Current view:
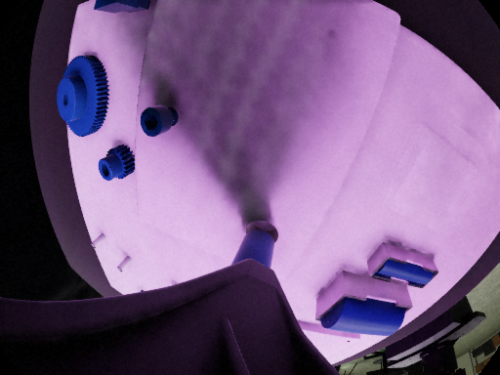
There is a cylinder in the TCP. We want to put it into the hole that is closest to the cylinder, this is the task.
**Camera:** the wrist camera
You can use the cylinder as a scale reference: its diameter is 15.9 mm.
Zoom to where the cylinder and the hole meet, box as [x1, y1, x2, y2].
[220, 200, 320, 300]
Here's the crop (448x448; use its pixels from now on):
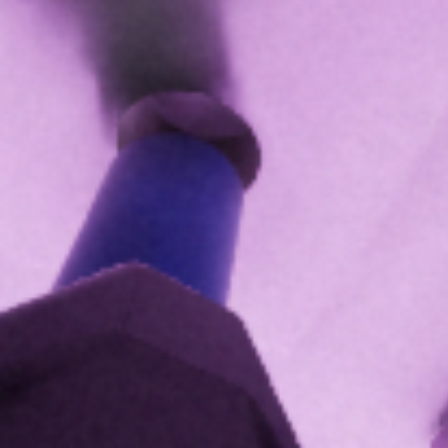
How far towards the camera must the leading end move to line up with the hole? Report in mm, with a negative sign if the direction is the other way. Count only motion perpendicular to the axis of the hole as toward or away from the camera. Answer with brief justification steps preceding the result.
Leading end at (173, 193), hole at (187, 152)
Gap along the axis ≈ 5.7 mm
Pushed straight in, it lands at (184, 161)
Its miss has a component of 10.0 px away from the camera
Scale that way ≈ 6.38 px/mm
Offset = 10.0 / 6.38 = 1.6 mm
=> 1.6
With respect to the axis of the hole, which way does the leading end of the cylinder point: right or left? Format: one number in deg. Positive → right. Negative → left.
-1
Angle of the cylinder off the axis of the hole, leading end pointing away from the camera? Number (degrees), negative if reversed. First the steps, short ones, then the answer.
If it were straight, the cylinder would be seen about 44° from end-on
It's seen about 29° from end-on
Its tail end leans 44 - 29 = 15° towards the camera, so its leading end points away from the camera
=> 15
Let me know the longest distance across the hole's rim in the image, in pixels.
147
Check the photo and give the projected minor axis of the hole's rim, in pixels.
111
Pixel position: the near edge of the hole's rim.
(205, 96)
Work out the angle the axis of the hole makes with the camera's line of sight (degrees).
41
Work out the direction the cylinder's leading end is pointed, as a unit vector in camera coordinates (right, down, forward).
[0.18, -0.21, 0.96]
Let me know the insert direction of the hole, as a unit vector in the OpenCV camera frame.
[0.25, -0.44, 0.86]
